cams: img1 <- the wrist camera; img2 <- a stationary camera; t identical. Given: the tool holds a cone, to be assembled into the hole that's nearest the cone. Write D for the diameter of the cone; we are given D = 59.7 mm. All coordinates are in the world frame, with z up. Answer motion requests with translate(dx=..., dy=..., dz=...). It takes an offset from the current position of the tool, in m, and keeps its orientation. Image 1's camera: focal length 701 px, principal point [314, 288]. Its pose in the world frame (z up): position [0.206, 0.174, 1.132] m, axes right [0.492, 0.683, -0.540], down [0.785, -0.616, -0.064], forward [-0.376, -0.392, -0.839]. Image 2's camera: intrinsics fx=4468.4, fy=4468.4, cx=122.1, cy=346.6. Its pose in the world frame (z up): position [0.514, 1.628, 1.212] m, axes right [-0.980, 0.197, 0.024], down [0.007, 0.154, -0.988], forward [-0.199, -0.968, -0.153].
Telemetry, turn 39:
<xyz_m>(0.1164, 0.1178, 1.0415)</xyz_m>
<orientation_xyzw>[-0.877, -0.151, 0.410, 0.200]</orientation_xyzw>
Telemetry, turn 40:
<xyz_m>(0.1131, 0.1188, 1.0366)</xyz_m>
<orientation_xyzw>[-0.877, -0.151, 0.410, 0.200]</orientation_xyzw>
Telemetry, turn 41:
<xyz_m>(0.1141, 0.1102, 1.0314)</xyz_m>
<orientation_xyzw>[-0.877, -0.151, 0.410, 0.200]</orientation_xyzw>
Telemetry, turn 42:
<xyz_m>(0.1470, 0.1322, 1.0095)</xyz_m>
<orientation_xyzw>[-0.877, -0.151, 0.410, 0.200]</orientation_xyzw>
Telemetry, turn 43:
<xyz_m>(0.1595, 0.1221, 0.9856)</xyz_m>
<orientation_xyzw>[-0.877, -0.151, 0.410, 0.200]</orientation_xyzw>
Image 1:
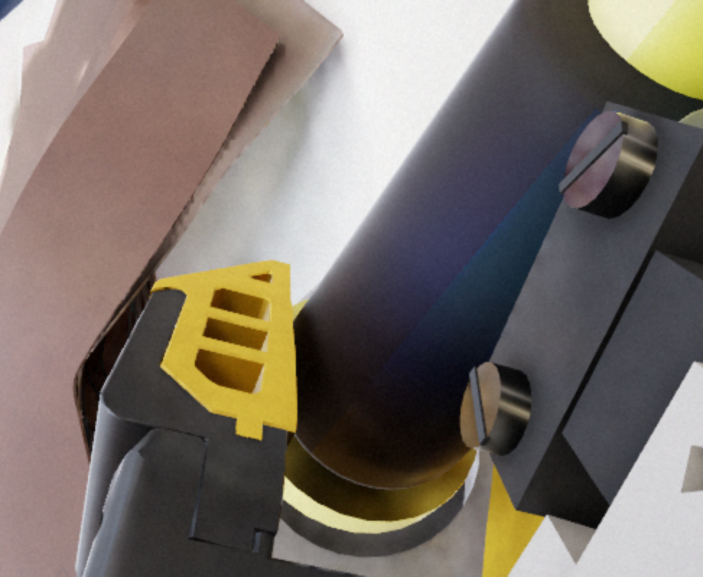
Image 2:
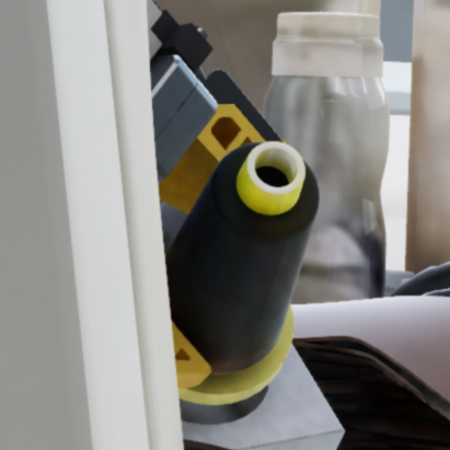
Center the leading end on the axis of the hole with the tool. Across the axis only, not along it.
translate(dx=0.0023, dy=0.0012, dz=-0.0006)
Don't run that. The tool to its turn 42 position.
translate(dx=-0.0125, dy=0.0101, dz=0.0239)
